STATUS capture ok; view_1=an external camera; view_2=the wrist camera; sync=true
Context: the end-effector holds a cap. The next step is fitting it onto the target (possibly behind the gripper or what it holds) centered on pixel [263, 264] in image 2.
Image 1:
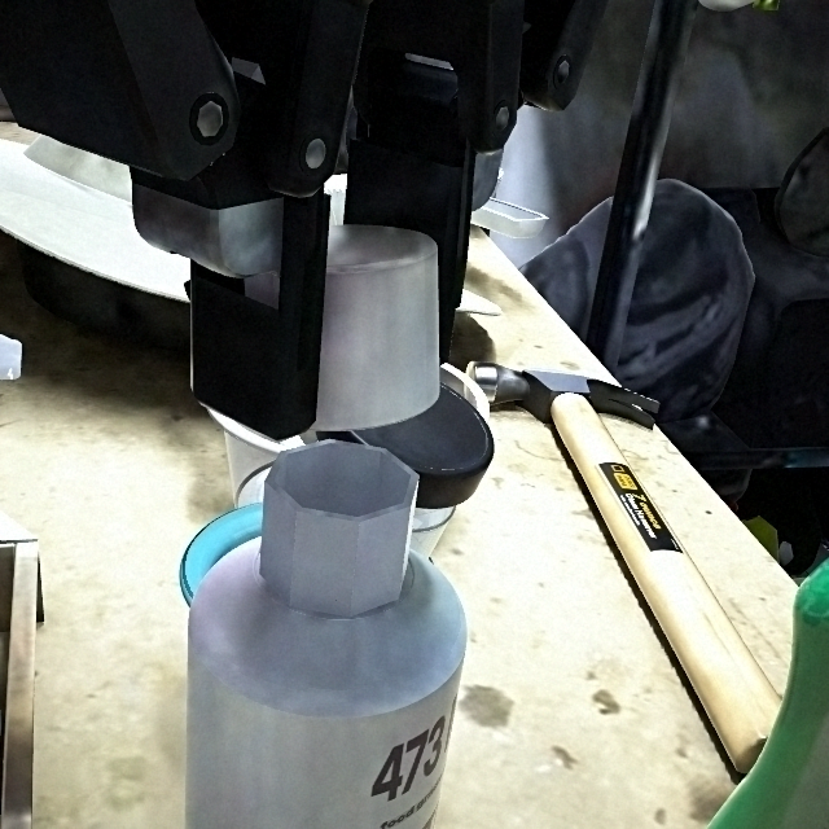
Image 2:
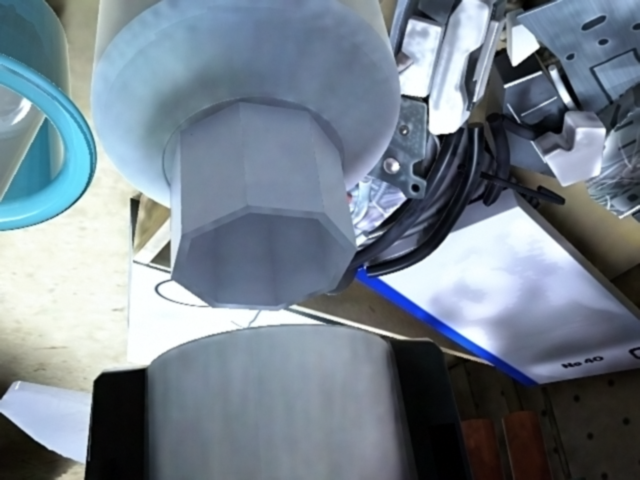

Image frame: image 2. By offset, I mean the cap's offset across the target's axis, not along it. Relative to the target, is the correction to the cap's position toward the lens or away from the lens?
Toward the lens
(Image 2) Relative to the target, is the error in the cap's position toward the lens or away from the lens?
Away from the lens
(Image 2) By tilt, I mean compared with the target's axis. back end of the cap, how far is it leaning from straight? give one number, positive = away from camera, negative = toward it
+10°
